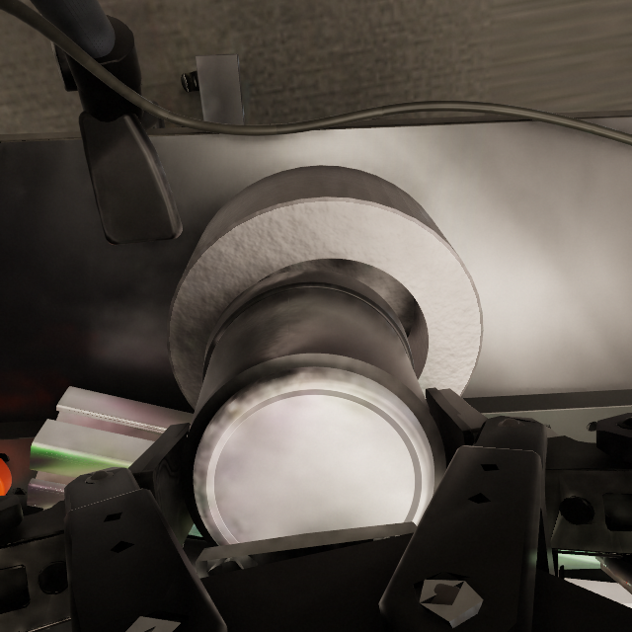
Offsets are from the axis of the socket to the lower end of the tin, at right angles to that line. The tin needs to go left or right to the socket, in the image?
Right

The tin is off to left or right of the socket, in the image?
Left

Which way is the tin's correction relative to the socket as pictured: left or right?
Right

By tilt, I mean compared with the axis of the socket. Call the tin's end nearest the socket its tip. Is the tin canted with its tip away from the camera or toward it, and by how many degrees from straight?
Tip away from the camera, 14°

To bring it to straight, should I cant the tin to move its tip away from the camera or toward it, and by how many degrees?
Tip toward the camera, 14°

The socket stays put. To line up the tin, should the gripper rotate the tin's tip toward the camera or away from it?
Rotate the tip 14° toward the camera.

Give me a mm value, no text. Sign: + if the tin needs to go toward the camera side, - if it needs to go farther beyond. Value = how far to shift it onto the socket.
0.8

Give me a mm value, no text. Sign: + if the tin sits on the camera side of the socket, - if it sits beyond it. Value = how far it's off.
-0.8

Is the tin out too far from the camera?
Yes
